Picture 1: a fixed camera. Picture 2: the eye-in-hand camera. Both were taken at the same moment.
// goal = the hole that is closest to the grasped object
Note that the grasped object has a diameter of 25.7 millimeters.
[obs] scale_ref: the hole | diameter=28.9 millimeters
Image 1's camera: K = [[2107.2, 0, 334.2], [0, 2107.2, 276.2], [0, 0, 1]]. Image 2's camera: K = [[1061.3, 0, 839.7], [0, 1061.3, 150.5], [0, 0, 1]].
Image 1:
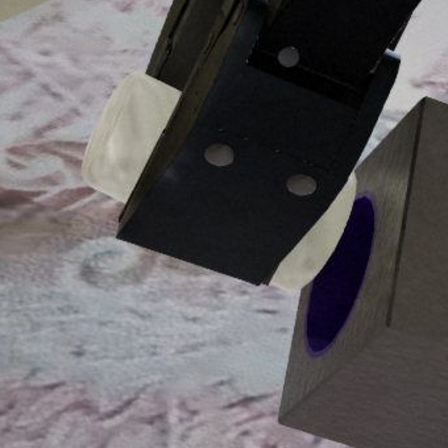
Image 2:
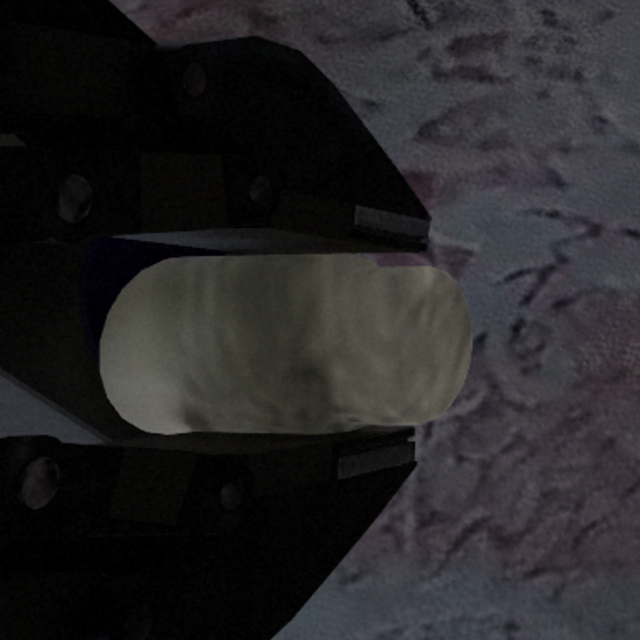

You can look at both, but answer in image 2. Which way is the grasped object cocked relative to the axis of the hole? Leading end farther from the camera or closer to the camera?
farther
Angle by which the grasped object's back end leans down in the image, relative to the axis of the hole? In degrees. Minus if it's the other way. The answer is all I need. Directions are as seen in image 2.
1.4
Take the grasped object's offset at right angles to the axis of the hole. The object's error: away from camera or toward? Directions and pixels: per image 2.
Toward the camera.
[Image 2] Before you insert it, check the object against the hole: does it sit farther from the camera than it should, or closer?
Closer
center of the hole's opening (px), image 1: (339, 274)
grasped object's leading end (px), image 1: (323, 229)
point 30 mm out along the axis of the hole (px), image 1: (183, 221)
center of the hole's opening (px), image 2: (161, 287)
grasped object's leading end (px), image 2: (169, 344)
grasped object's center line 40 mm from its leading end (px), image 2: (410, 344)
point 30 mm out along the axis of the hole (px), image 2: (349, 280)
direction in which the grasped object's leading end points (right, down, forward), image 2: [-0.98, 0.04, 0.21]
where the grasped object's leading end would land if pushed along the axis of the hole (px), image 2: (145, 344)
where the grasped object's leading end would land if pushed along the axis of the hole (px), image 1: (342, 235)
